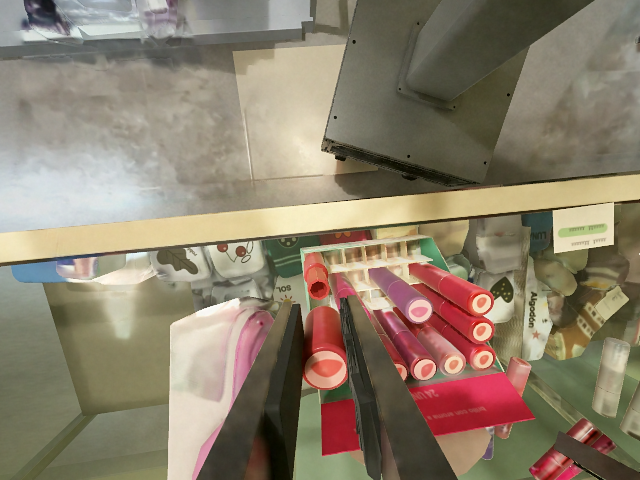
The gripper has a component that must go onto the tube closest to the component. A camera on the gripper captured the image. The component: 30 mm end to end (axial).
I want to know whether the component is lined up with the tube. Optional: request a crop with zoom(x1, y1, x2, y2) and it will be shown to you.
zoom(270, 260, 400, 390)
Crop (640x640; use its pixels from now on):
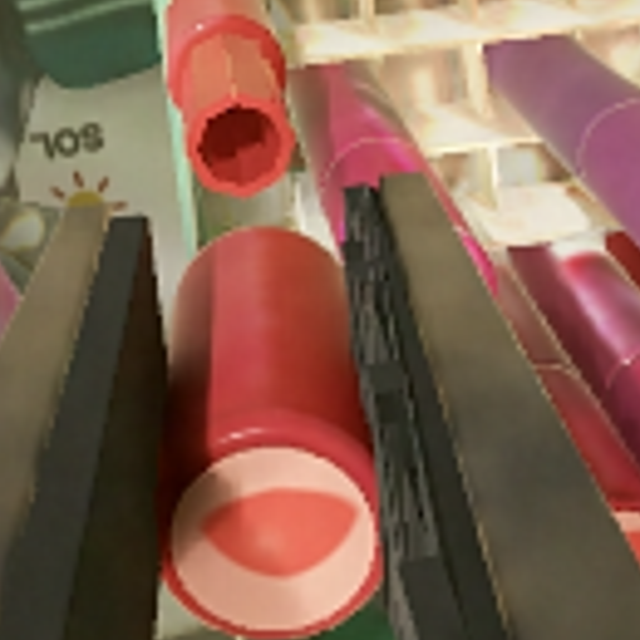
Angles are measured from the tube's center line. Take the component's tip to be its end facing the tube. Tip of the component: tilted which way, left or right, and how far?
4.1° to the right
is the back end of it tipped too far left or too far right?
left
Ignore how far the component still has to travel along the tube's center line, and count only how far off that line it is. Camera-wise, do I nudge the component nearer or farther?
nearer
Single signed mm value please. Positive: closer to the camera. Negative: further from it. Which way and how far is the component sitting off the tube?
-5.9
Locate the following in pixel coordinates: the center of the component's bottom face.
(264, 308)
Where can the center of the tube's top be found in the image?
(240, 145)
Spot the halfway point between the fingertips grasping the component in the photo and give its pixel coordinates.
(258, 310)
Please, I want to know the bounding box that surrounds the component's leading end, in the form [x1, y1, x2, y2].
[174, 223, 354, 390]
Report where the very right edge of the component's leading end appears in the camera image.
(353, 293)
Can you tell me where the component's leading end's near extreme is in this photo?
(248, 224)
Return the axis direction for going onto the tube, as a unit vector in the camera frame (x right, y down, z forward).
[-0.07, -0.15, 0.99]
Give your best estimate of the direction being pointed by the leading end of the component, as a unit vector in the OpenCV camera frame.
[0.00, -0.16, 0.99]
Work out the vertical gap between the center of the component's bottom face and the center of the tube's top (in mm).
26.4 mm
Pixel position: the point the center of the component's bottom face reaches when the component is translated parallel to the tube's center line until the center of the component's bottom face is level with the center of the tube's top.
(243, 193)
